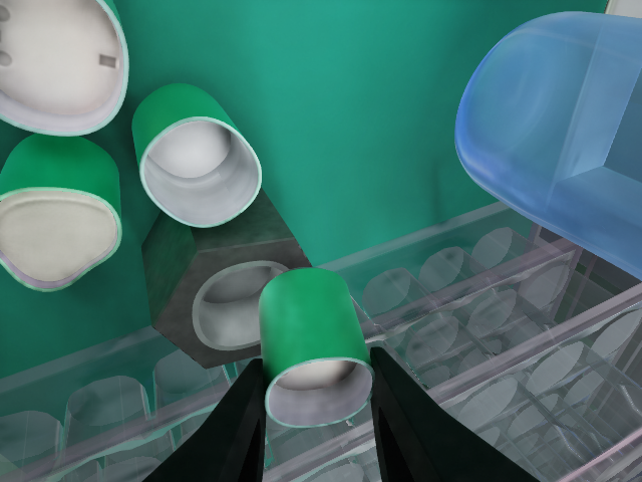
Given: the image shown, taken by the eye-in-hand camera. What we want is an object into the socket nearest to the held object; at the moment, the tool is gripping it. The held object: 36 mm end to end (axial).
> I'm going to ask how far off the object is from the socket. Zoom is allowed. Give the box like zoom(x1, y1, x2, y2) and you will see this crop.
zoom(150, 140, 430, 420)
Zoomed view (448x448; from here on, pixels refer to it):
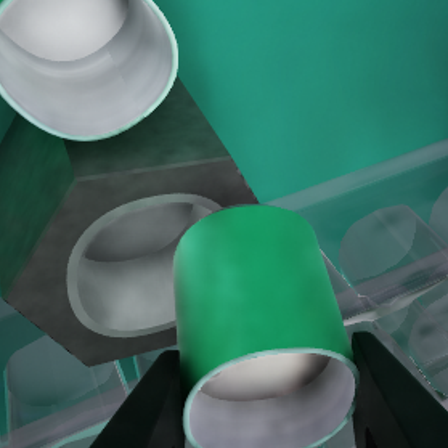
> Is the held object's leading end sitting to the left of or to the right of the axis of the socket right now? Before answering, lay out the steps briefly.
Leading end at [242, 248], socket at [155, 269]
Gap along the axis ≈ 2.9 mm
Pushed straight in, it lands at [237, 239]
Its miss has a component of 86.8 px to the right
Scale that way ≈ 5.08 px/mm
Offset = 86.8 / 5.08 = 17.1 mm
Answer: Right
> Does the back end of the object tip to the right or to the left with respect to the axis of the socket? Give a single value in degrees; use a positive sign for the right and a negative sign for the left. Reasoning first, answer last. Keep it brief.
Leading end at [242, 248]
30 mm back along its center line: [267, 379]
If it were straight, that would be at [309, 365]
The difference has a component of 44.4 px to the left
At about 6.12 px/mm, that's 44.4 / 6.12 = 7.3 mm
Its back end leans asin(7.3 / 30) = 14° that way, so its leading end points to the right
Answer: -14
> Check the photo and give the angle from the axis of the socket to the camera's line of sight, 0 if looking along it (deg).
46°
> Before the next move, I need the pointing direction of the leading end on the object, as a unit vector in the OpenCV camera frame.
[-0.17, -0.61, 0.77]
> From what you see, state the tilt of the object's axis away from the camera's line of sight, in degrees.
46°
